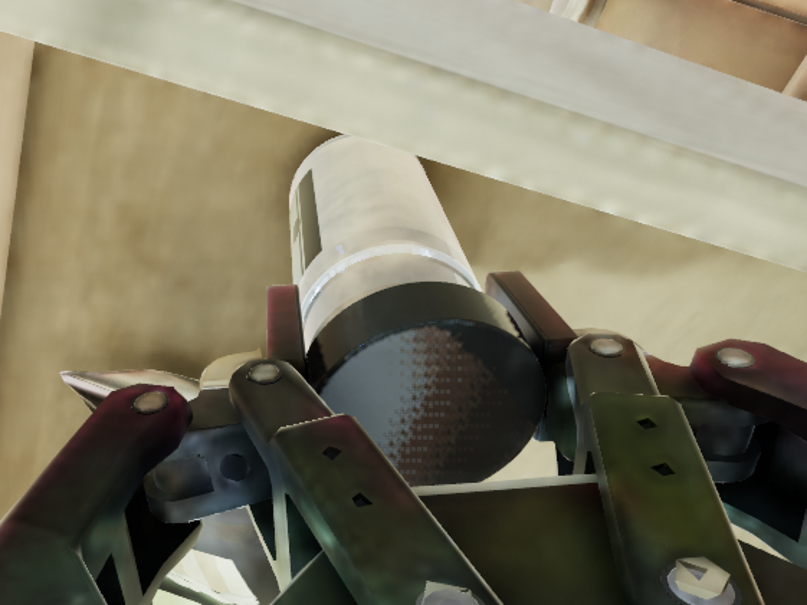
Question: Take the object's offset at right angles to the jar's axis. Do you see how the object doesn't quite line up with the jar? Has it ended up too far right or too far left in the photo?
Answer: It's ended up too far right.
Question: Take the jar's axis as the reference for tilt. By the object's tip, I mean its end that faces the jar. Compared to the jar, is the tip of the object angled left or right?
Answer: Left.
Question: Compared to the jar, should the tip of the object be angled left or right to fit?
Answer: Right.
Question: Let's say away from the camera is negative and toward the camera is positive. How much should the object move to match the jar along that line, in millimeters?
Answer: -2.4 mm
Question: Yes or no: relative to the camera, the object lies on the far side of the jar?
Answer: No
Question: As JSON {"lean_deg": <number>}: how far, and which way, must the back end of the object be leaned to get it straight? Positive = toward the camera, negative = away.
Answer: {"lean_deg": 4}
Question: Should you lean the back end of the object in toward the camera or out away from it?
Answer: toward
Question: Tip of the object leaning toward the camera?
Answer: Yes
